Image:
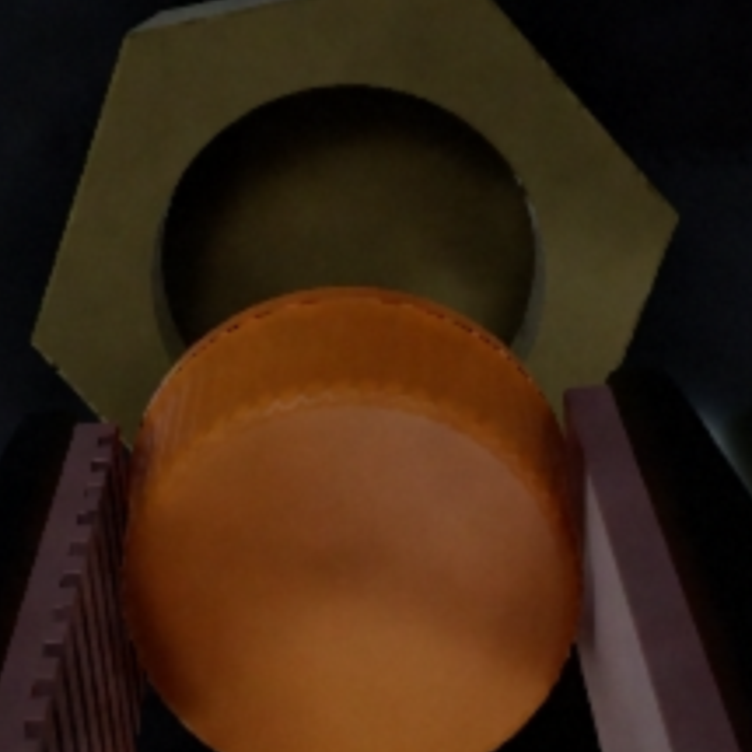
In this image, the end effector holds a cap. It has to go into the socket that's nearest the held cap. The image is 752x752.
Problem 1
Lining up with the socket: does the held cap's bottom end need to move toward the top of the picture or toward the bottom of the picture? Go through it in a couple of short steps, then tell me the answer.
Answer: Leading end at (347, 495), socket at (346, 282)
Gap along the axis ≈ 34.5 mm
Pushed straight in, it lands at (347, 380)
Its miss has a component of 98.2 px toward the bottom of the picture
Scale that way ≈ 10.84 px/mm
Offset = 98.2 / 10.84 = 9.1 mm
=> up
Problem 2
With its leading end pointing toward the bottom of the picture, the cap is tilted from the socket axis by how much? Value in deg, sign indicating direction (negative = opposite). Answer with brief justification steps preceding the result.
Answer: Leading end at (347, 495)
10 mm back along its center line: (348, 554)
If it were straight, that would be at (347, 539)
The difference has a component of 15.1 px toward the bottom of the picture
At about 13.91 px/mm, that's 15.1 / 13.91 = 1.1 mm
Its tail end leans asin(1.1 / 10) = 6° that way, so its leading end points toward the top of the picture
=> -6
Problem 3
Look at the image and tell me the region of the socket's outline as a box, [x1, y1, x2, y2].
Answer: [150, 84, 545, 470]
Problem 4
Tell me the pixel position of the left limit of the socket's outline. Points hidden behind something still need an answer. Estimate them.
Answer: (150, 278)
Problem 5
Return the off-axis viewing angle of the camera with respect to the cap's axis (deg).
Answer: 24
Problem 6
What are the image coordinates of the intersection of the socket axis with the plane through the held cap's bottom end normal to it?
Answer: (346, 375)
